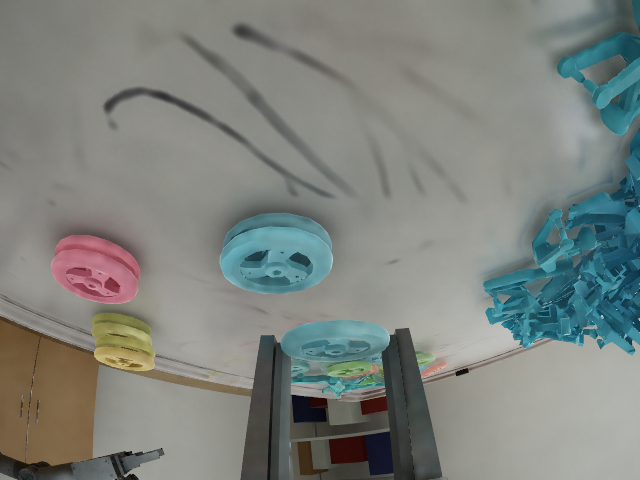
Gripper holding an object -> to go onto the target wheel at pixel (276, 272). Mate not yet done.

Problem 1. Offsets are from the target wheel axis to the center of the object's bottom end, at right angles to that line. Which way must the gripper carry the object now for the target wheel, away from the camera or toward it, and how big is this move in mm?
Toward the camera, 14 mm.
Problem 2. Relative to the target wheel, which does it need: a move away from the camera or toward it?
toward
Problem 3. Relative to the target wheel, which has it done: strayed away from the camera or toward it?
away
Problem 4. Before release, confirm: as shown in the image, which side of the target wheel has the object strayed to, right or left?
Right
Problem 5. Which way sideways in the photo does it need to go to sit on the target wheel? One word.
left
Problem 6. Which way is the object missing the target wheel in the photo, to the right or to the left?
It's missing it to the right.
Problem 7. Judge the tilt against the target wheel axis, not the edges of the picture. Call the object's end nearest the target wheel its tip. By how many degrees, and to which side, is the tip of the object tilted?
4° to the right
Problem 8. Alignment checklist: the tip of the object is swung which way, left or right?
right
